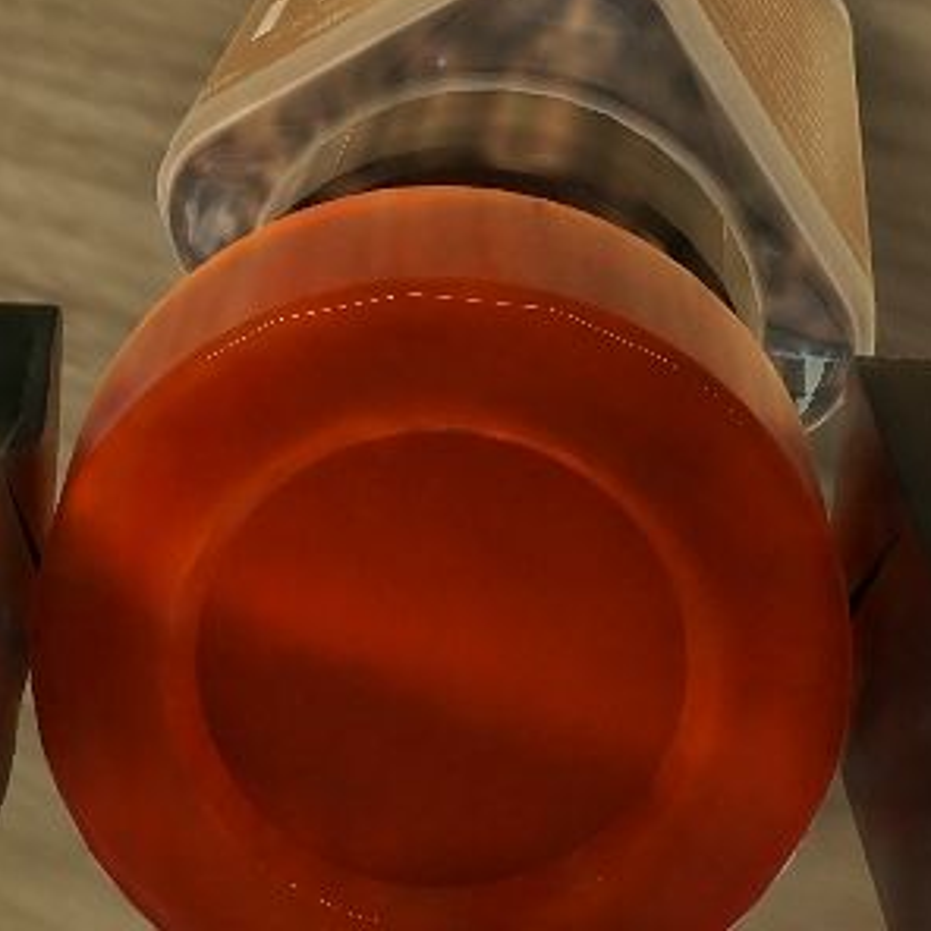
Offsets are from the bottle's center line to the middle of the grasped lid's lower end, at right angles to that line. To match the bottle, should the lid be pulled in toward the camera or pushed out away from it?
Pushed out

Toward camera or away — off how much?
2 mm toward the camera.

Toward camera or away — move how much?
2 mm away from the camera.

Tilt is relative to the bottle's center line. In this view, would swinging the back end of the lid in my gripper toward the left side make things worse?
No

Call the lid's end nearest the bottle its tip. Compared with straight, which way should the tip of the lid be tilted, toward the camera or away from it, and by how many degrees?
Toward the camera, 6.0°
